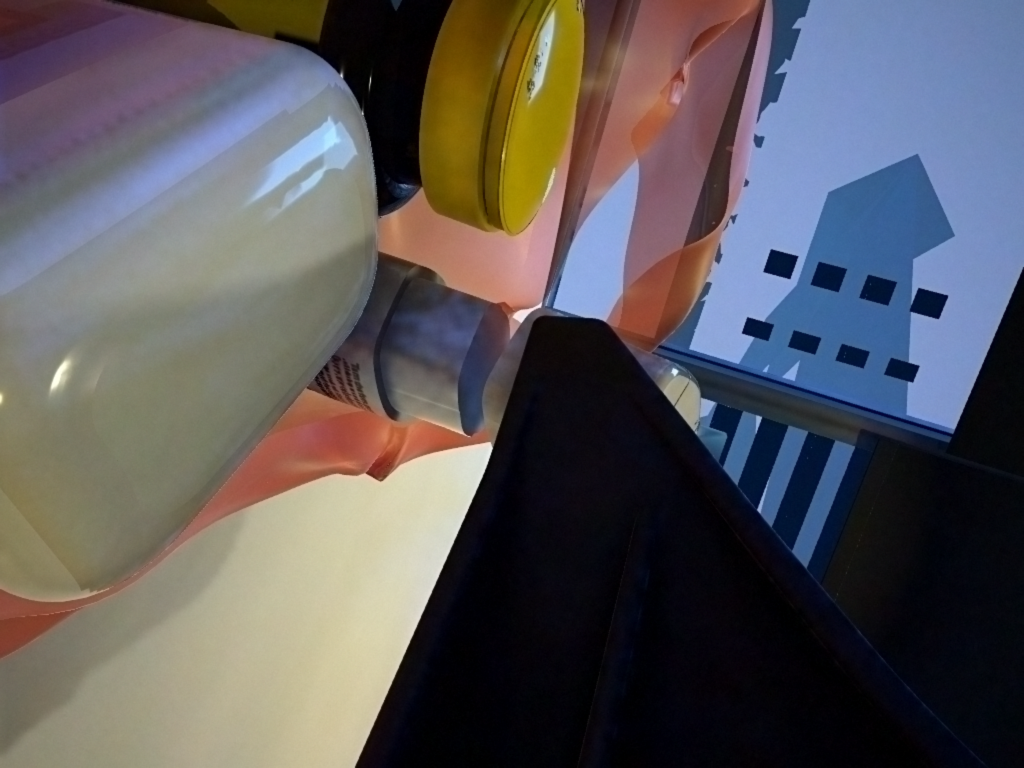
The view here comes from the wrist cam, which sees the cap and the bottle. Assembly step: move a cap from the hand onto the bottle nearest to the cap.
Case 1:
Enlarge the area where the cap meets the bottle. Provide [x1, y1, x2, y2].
[380, 270, 640, 530]
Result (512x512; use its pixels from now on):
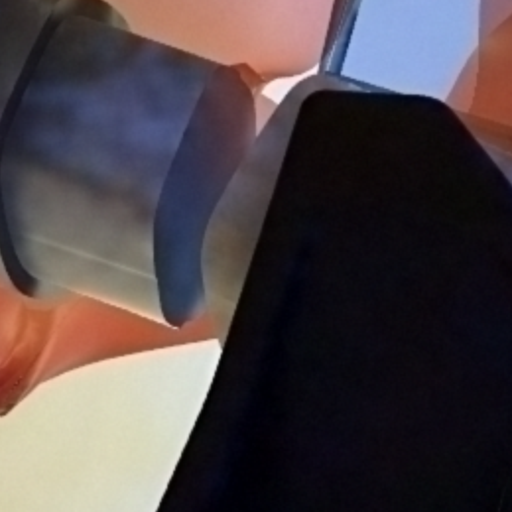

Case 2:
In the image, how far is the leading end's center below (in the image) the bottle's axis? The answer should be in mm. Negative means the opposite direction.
0.6

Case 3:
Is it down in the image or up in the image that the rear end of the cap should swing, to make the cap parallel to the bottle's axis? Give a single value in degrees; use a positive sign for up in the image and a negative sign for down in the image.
6

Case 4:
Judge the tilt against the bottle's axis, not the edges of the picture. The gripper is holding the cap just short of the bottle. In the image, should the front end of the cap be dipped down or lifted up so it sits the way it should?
down

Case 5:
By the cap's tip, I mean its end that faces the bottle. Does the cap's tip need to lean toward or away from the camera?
It needs to lean toward the camera.

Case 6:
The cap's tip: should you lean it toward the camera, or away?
toward

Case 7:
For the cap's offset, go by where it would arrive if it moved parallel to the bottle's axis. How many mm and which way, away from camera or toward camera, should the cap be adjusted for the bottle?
2.0 mm away from the camera.

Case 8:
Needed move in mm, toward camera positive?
-2.0 mm
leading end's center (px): (319, 248)
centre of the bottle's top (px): (209, 205)
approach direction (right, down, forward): [-0.93, -0.32, 0.18]
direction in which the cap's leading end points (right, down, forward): [-0.80, -0.39, 0.46]
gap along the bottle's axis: 12.5 mm
